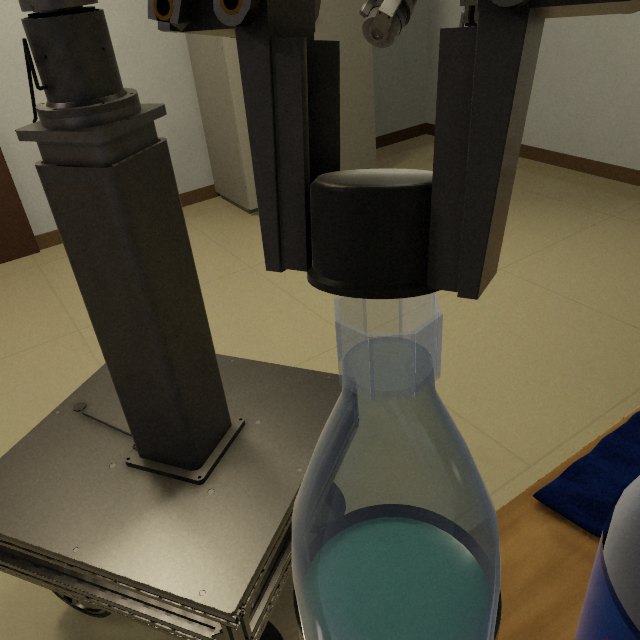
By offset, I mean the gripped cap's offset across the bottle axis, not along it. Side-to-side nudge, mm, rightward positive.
2 mm

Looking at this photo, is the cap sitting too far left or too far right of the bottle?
It's sitting too far left.

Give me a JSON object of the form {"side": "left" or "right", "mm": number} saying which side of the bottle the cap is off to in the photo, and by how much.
{"side": "left", "mm": 2}

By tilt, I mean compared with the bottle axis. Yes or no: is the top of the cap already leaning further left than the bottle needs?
no

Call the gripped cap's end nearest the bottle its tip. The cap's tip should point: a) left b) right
b

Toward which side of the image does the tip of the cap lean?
Left

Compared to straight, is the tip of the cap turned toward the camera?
Yes

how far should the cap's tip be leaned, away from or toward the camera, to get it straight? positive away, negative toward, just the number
+12°

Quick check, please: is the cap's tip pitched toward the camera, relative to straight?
Yes

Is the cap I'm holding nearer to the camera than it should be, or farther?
It's nearer than it should be.
